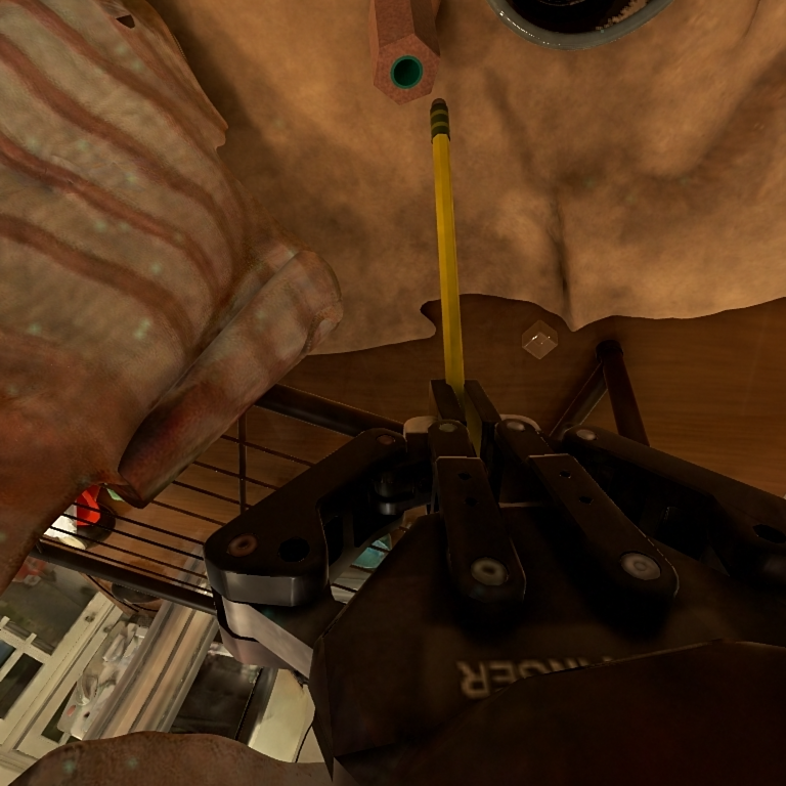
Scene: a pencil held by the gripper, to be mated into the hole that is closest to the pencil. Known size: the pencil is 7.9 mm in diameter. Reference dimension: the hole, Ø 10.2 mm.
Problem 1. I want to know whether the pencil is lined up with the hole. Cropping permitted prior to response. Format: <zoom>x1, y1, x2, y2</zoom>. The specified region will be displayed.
<zoom>370, 40, 510, 180</zoom>
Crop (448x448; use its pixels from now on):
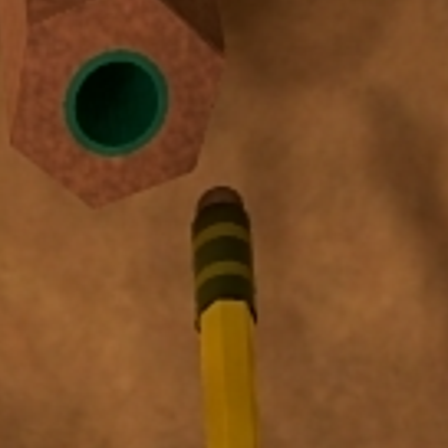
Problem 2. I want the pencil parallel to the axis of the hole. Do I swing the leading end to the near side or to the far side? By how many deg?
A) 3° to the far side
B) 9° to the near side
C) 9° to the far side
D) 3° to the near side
C
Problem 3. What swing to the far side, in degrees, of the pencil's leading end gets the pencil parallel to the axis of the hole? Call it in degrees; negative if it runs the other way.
9
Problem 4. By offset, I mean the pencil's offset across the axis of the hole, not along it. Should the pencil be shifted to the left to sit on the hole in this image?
Yes
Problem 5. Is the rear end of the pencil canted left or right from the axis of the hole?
left
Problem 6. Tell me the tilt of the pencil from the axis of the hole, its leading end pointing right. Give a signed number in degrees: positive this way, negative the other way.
5
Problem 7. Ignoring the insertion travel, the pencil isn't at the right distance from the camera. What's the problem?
It's too far from the camera.
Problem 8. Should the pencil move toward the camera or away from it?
toward
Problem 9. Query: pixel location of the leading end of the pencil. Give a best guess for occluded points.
(219, 201)
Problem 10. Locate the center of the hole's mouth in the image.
(116, 104)
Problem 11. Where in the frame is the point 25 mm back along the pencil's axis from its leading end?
(229, 370)
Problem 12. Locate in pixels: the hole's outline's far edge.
(123, 145)
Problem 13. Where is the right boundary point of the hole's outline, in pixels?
(158, 93)
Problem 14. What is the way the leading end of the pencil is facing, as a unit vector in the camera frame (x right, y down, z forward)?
[-0.03, -0.98, 0.18]
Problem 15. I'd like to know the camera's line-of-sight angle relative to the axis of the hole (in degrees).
35°
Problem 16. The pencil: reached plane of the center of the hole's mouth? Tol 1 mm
yes
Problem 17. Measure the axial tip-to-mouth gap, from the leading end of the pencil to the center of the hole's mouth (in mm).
0.4 mm
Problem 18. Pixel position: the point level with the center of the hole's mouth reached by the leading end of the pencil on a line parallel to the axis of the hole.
(218, 199)
